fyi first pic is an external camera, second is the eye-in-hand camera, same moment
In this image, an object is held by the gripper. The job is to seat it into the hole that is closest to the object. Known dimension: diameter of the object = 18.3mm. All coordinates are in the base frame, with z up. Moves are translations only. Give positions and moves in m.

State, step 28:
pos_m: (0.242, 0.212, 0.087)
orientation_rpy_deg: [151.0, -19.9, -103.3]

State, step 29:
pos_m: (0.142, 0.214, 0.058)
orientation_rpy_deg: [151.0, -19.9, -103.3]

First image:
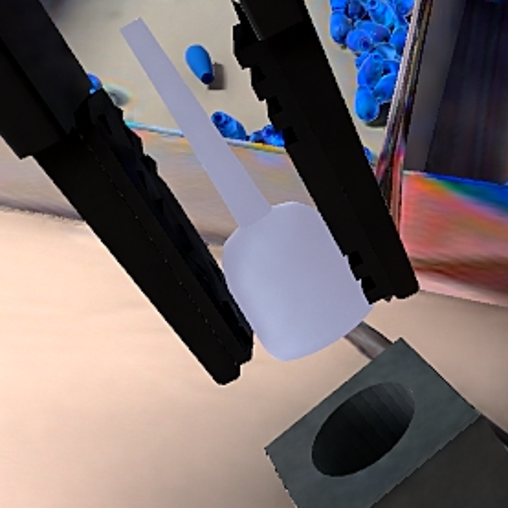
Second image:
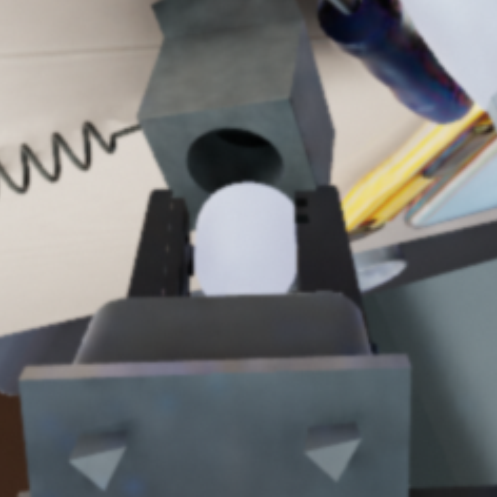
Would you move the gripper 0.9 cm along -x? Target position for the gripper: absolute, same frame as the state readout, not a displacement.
(0.133, 0.214, 0.058)

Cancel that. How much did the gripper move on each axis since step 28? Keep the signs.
(-0.100, 0.002, -0.029)
